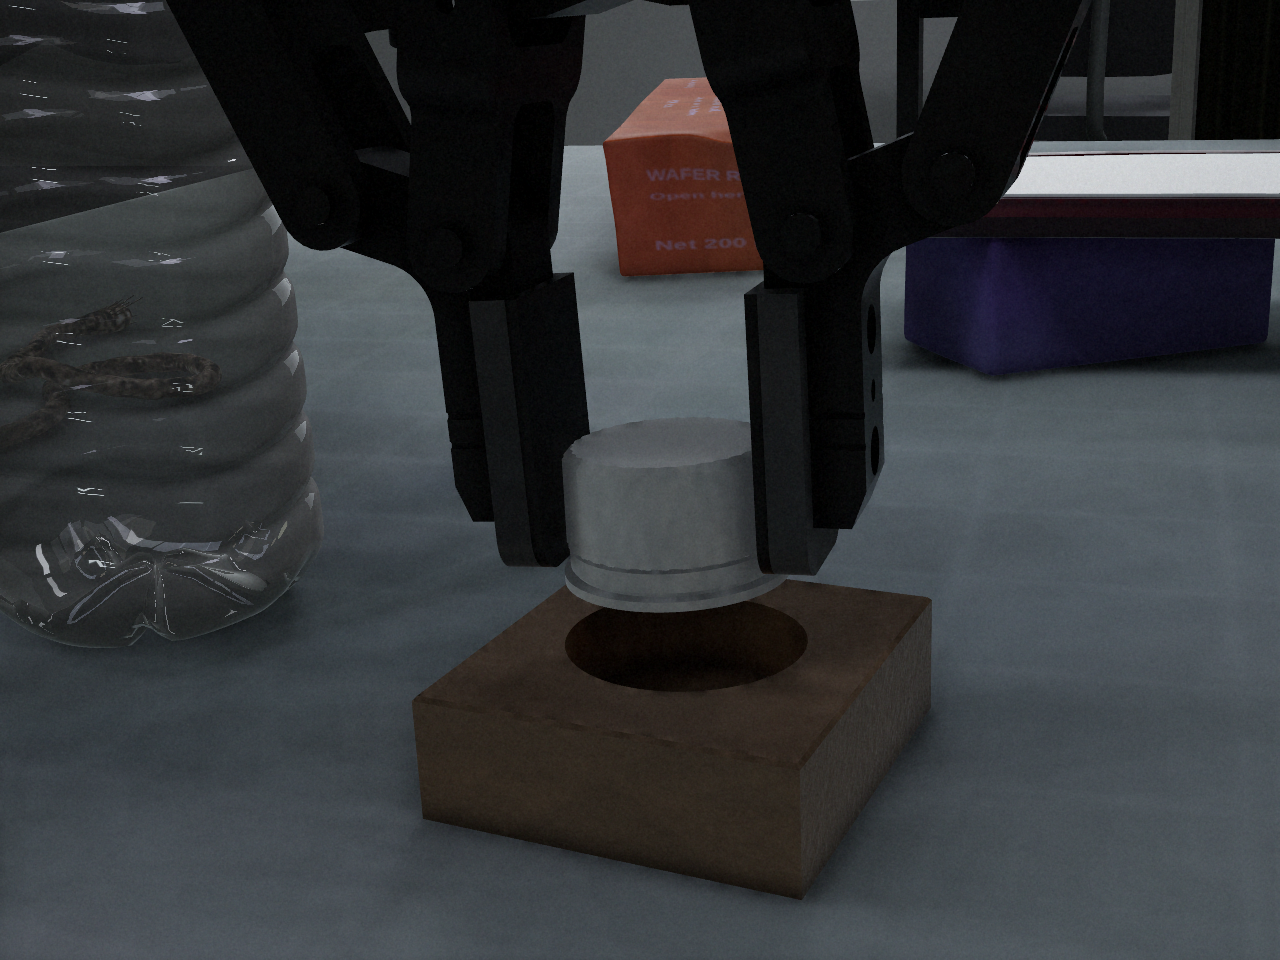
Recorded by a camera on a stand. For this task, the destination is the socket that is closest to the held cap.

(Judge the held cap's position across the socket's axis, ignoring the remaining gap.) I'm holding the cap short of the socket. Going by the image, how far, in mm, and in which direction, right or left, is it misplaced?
0.7 mm, left

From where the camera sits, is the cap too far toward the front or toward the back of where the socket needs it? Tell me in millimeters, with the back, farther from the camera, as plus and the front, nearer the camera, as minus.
-1.5 mm

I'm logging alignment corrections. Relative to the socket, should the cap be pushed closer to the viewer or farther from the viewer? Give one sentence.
It should be pushed farther from the viewer.

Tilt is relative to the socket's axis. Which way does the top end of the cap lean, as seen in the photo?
Left

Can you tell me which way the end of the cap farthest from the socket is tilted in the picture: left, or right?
Left
